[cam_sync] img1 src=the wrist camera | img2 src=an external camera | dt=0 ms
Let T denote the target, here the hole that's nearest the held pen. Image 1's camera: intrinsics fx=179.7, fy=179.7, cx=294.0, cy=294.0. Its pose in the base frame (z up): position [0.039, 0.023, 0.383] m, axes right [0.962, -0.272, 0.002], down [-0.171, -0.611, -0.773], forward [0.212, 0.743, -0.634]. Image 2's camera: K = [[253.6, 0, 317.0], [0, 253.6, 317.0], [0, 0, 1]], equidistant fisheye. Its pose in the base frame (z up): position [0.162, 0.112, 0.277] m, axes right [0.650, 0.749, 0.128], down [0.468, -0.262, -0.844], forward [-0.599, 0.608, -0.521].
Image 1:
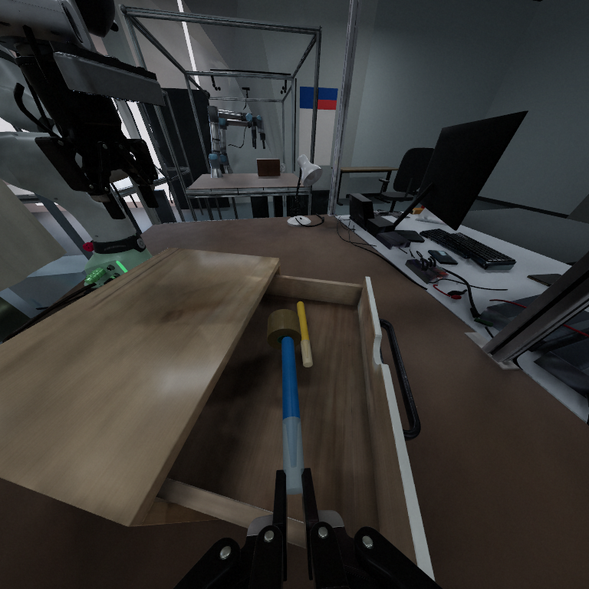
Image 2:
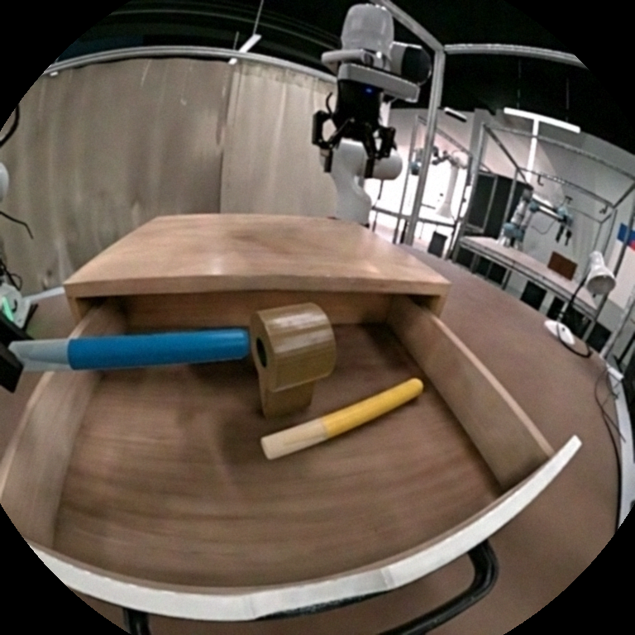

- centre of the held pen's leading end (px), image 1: (287, 339)
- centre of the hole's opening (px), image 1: (284, 339)
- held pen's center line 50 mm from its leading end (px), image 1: (289, 375)
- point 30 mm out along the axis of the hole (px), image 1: (285, 360)
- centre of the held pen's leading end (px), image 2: (247, 342)
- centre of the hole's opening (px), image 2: (261, 352)
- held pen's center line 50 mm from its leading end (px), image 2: (149, 349)
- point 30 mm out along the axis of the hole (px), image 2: (209, 363)
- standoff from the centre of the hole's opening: 9.2 mm
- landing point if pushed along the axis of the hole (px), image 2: (263, 339)
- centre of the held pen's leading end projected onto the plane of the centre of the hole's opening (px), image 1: (287, 333)
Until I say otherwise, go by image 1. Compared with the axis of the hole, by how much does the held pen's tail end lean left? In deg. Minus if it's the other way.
+1
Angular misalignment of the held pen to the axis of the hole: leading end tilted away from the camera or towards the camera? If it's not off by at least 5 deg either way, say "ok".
away
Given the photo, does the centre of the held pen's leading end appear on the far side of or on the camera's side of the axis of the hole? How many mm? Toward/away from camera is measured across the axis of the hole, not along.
camera's side, 12.2 mm
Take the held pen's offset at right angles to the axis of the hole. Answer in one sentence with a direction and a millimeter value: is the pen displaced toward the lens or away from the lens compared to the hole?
It is displaced 12.2 mm toward the lens.
